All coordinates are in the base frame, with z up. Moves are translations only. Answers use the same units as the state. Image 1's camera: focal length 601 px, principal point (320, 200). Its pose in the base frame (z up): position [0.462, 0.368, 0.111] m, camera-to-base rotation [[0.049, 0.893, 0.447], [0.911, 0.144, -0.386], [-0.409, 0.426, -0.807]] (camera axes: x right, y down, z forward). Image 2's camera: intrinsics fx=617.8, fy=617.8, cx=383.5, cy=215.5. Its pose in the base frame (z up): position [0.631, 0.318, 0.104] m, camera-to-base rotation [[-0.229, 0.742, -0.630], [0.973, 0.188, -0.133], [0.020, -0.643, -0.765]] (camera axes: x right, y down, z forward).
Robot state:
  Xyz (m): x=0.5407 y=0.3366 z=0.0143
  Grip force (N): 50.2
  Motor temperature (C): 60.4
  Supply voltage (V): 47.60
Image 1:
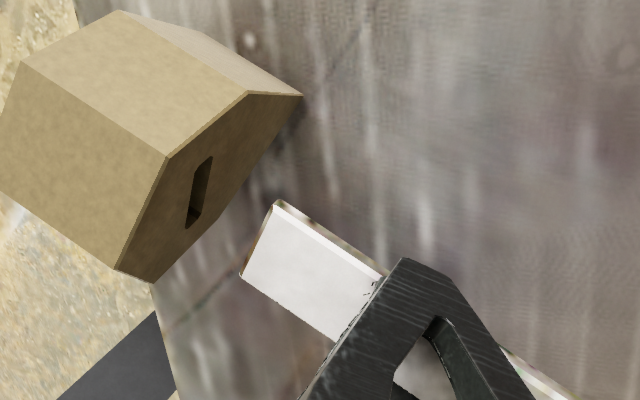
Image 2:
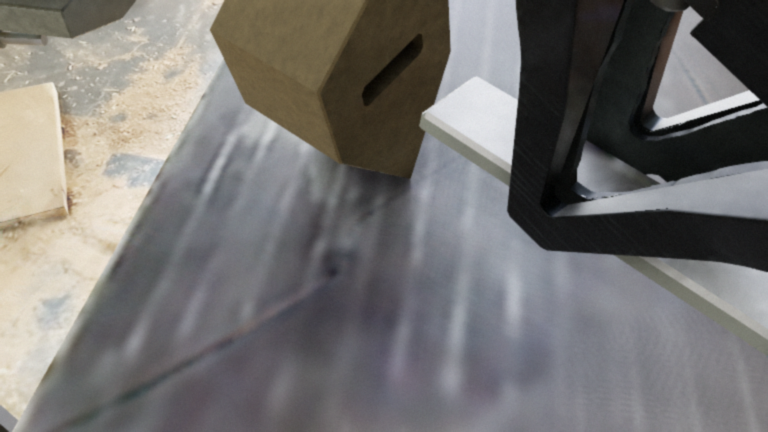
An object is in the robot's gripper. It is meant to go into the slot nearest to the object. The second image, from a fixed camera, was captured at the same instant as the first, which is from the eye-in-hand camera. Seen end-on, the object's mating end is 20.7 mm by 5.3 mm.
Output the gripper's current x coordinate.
0.5407

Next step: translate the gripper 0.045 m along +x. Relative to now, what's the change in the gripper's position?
x=0.0450 y=0.0000 z=0.0000

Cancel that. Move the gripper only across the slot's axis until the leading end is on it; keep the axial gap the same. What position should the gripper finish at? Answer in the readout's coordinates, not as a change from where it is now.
x=0.5402 y=0.3368 z=0.0141
